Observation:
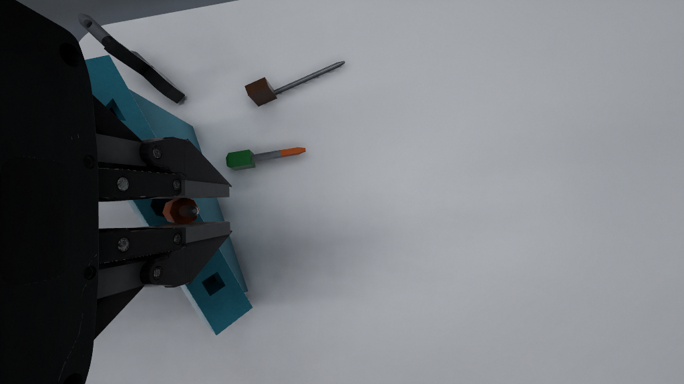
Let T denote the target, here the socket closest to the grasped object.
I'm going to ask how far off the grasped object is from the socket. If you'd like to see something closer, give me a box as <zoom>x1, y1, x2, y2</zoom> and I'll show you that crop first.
<zoom>110, 150, 210, 250</zoom>
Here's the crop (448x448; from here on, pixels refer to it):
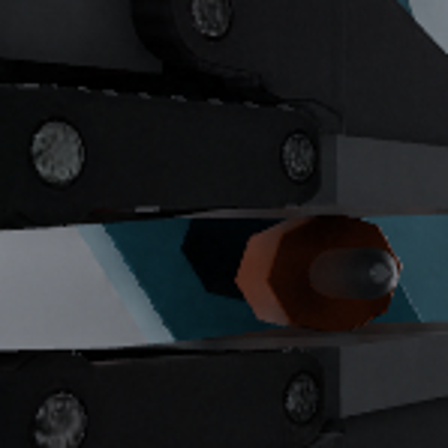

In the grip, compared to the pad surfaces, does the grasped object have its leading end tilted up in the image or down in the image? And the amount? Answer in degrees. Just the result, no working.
0°

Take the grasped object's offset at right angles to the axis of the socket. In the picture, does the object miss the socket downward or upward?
It misses downward in the picture.

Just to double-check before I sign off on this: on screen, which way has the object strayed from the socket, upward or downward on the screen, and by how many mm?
Downward, 3.8 mm

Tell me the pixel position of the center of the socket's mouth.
(253, 242)

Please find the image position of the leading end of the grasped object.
(299, 273)

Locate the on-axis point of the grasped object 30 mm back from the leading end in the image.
(364, 273)

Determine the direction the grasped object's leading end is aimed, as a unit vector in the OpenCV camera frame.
[-0.61, 0.05, 0.79]

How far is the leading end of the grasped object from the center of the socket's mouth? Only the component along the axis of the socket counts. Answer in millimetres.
Can't tell exactly when looking along the axis: roughly 5 to 26 mm. A look from the side would help.

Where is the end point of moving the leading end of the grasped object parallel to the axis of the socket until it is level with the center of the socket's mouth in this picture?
(272, 273)

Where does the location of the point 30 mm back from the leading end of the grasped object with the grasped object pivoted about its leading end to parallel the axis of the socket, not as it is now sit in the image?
(362, 273)

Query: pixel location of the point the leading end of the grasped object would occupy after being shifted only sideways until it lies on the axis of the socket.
(279, 239)

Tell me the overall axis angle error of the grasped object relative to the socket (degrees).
0°
